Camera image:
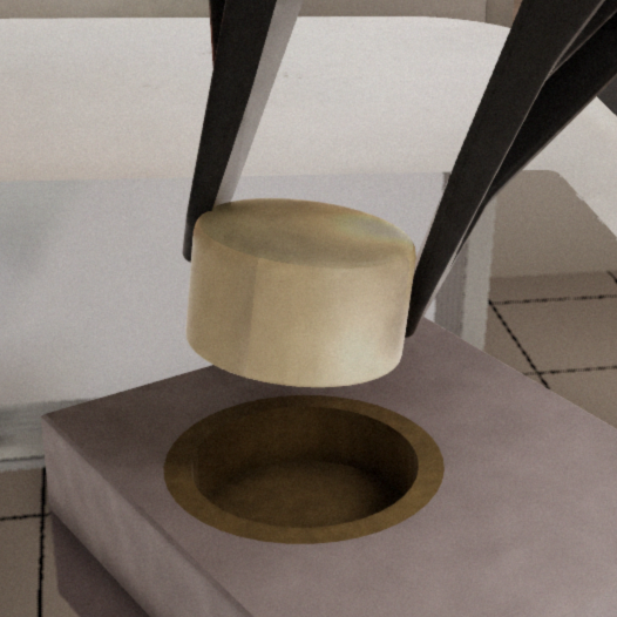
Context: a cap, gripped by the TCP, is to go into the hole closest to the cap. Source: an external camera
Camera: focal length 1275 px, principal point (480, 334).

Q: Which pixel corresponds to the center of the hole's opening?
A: (306, 462)
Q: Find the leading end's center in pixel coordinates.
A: (294, 343)
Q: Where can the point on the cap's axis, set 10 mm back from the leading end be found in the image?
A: (302, 276)
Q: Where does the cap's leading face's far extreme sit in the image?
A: (294, 305)
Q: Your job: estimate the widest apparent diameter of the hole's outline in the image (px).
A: 227
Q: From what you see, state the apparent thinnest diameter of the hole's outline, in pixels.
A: 120
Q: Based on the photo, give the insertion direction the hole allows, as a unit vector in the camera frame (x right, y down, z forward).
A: [-0.06, 0.90, 0.44]
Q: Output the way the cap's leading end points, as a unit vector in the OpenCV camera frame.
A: [-0.16, 0.92, 0.35]
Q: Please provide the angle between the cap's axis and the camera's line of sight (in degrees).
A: 68
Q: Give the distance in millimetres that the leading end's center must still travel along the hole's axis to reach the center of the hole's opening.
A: 20 mm
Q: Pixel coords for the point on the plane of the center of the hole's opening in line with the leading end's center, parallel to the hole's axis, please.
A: (294, 466)
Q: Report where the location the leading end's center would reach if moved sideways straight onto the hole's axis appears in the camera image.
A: (306, 340)
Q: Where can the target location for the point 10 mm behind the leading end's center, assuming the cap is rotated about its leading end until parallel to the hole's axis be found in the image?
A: (295, 277)
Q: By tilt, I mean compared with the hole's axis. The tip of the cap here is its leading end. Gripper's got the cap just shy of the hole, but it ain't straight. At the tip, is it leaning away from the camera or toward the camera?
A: Toward
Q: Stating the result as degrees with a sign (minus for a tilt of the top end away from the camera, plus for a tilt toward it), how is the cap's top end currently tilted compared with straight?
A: -4°
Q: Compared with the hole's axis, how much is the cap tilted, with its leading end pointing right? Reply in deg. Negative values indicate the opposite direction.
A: -6
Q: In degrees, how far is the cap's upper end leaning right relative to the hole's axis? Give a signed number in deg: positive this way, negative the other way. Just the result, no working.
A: 6
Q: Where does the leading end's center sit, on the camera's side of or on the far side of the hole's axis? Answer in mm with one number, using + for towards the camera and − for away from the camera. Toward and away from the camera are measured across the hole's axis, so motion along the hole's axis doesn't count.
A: 1
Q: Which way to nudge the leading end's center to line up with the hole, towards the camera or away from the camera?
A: away
